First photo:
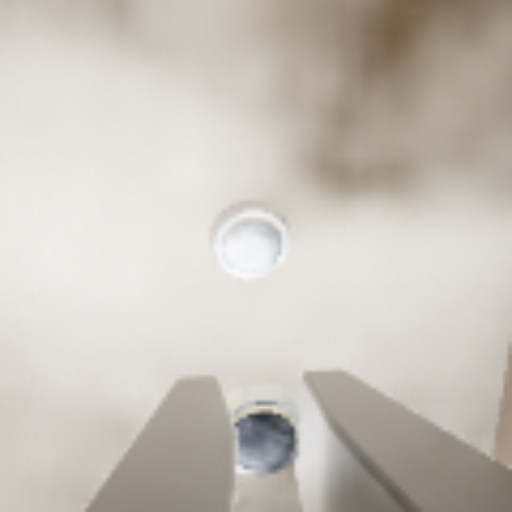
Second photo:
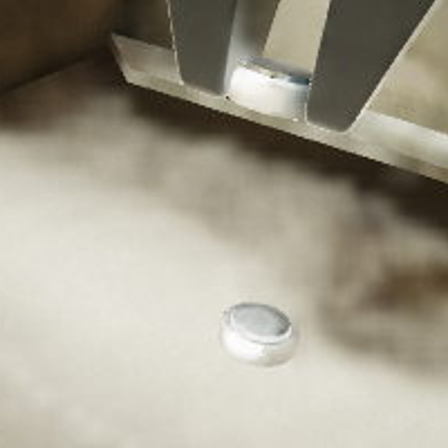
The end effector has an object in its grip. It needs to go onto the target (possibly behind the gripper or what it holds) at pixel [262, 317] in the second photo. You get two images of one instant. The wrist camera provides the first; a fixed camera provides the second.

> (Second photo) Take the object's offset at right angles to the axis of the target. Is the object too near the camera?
Yes
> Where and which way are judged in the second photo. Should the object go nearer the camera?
No
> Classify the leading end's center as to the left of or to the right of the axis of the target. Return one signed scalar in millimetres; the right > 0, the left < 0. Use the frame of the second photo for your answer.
-3.8
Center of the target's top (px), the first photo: x=253, y=248
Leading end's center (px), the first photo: x=257, y=421
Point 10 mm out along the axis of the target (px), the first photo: x=266, y=292
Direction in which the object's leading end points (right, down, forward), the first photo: [-0.03, -0.33, 0.94]
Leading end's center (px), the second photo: x=273, y=105
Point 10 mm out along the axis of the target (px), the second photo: x=280, y=236
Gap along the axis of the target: 24.6 mm
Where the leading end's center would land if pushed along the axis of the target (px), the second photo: x=222, y=336
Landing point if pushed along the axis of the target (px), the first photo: x=226, y=294
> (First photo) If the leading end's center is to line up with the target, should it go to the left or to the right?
Right
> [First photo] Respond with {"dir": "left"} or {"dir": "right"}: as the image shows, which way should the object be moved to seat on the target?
{"dir": "right"}
